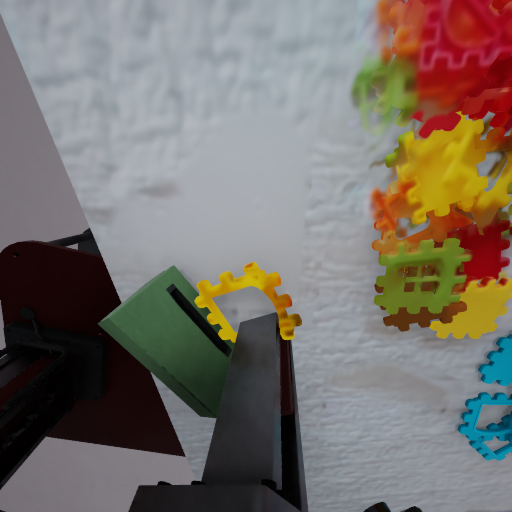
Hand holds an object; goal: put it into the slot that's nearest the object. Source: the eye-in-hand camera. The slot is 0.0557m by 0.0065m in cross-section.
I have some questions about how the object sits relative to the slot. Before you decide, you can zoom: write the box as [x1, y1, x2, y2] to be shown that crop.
[130, 220, 340, 430]
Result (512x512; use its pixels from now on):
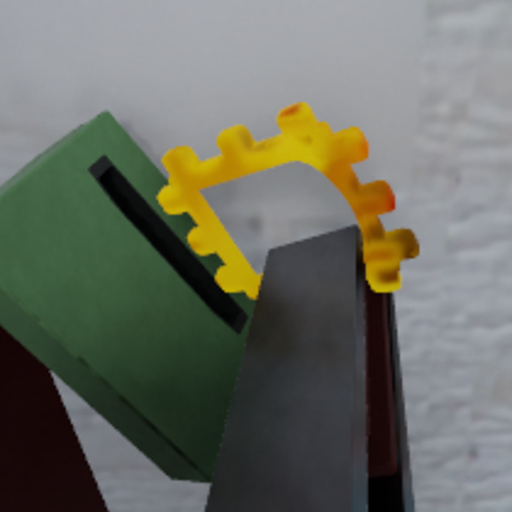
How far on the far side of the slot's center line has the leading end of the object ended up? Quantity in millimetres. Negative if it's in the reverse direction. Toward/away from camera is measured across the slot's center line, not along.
0
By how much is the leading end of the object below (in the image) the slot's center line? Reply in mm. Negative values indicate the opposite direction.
0
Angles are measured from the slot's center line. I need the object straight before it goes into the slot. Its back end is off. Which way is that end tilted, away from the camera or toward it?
Away from the camera.
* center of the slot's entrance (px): [173, 250]
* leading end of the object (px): [193, 243]
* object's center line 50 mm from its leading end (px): [374, 197]
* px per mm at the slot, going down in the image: 3.9
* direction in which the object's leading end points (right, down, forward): [-0.88, 0.32, 0.36]
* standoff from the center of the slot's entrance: 9 mm
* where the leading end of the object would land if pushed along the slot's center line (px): [172, 249]
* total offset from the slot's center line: 0 mm
